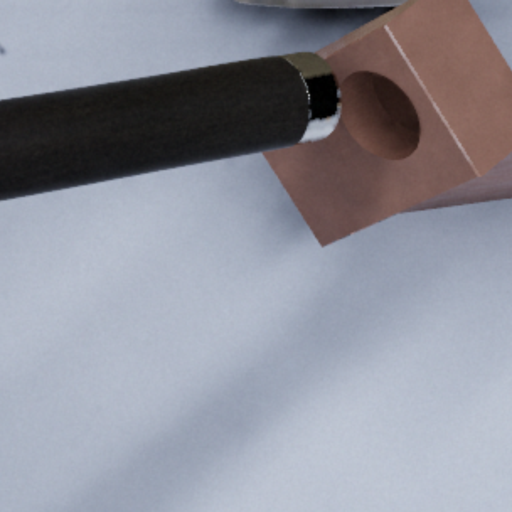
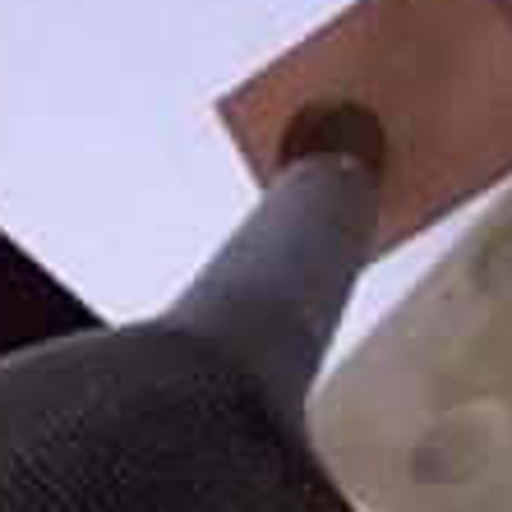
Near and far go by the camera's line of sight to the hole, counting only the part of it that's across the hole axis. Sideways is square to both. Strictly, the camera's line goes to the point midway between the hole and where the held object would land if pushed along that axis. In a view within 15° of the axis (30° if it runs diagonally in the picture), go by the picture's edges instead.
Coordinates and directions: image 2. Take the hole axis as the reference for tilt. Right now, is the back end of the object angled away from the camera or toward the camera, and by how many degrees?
Toward the camera, 17 degrees
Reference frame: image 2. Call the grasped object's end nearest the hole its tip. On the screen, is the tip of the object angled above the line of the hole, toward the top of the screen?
Yes
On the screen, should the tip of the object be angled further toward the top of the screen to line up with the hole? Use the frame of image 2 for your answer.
No
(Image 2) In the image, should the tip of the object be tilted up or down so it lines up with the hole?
down
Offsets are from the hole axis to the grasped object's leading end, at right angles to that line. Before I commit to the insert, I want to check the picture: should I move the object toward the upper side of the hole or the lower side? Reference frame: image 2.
Move it toward the upper side in the picture.
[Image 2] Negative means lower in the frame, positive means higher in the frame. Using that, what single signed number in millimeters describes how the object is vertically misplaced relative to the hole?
-9 mm
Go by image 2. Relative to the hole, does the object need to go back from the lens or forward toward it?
Back from the lens, 7 mm.
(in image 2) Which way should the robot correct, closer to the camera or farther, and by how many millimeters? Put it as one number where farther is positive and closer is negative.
+7 mm
